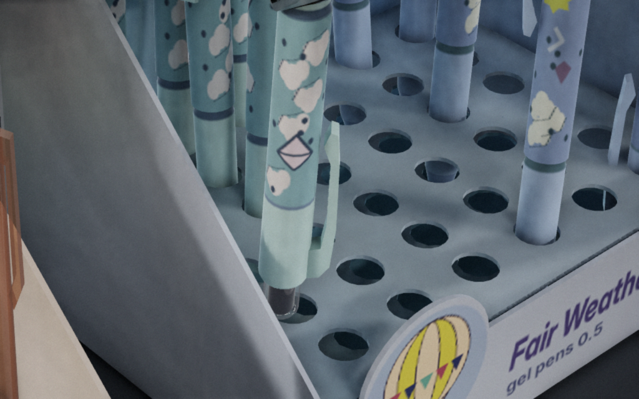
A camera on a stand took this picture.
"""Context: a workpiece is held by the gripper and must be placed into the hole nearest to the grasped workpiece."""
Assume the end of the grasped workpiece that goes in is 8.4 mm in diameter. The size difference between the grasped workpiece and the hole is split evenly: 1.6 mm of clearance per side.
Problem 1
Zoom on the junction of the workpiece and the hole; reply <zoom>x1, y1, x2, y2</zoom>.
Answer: <zoom>180, 150, 390, 360</zoom>
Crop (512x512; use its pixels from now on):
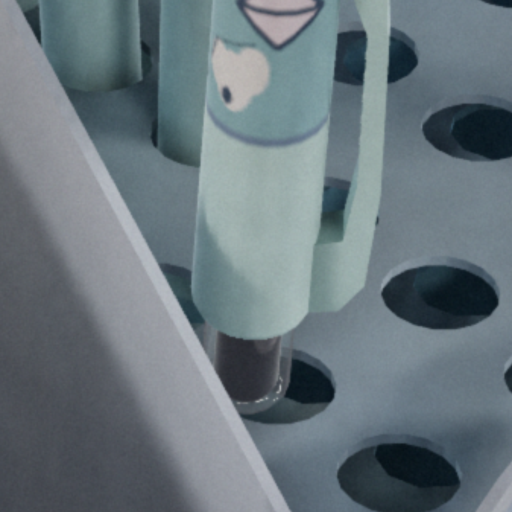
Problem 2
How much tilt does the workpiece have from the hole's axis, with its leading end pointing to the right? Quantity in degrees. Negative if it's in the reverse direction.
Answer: -2
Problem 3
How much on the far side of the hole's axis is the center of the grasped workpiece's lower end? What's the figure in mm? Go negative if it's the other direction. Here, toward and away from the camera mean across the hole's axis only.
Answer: -3.3
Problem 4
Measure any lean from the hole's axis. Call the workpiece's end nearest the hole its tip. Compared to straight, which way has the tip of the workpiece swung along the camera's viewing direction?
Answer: Away from the camera
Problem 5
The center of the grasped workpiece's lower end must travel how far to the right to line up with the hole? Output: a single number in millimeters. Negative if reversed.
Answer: 2.9
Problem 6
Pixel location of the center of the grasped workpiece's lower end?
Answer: (244, 389)
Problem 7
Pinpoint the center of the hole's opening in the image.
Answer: (274, 386)
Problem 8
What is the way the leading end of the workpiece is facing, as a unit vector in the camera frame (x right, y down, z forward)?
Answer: [-0.07, 0.73, 0.68]
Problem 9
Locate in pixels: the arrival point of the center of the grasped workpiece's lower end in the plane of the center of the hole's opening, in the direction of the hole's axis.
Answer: (243, 407)
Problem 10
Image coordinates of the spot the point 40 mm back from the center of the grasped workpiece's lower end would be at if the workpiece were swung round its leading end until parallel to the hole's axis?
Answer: (251, 46)
